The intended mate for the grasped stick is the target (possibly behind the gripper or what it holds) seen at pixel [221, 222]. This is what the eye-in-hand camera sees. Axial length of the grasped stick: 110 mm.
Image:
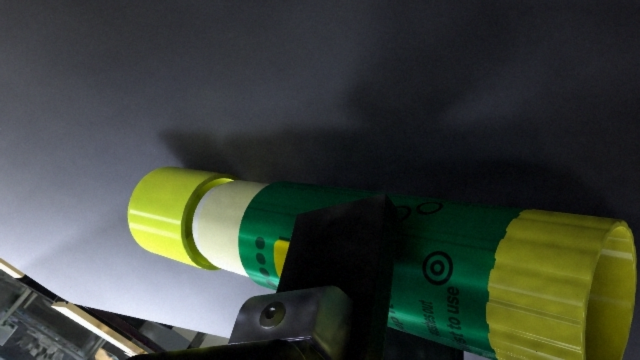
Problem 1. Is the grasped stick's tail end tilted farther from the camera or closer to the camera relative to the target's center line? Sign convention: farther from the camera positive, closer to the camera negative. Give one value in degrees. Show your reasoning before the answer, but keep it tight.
Leading end at [225, 222]
50 mm back along its center line: [349, 249]
If it were straight, that would be at [358, 252]
The difference has a component of 8.9 px closer to the camera
At about 2.25 px/mm, that's 8.9 / 2.25 = 4.0 mm
Its tail end leans asin(4.0 / 50) = 5° that way, so its leading end points farther from the camera
So: -5
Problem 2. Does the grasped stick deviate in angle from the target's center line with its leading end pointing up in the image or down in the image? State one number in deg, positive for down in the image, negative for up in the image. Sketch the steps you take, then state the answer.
Leading end at [225, 222]
50 mm back along its center line: [349, 249]
If it were straight, that would be at [358, 252]
The difference has a component of 1.3 px up in the image
At about 4.05 px/mm, that's 1.3 / 4.05 = 0.3 mm
Its tail end leans asin(0.3 / 50) = 0° that way
So: 0
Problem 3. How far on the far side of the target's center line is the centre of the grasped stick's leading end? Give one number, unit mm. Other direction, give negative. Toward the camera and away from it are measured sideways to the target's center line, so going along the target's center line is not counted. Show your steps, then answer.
Leading end at [225, 222], target at [221, 222]
Gap along the axis ≈ 3.9 mm
Pushed straight in, it lands at [217, 220]
Its miss has a component of 4.1 px closer to the camera
Scale that way ≈ 2.41 px/mm
Offset = 4.1 / 2.41 = 1.7 mm
So: -1.7
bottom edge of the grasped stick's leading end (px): [215, 262]
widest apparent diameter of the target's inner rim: 89 px
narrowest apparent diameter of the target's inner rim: 66 px
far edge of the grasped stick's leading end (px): [255, 229]
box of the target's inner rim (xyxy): [185, 179, 252, 265]
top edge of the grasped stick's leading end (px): [234, 183]
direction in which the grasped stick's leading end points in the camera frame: [-0.73, -0.08, 0.68]
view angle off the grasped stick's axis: 38°
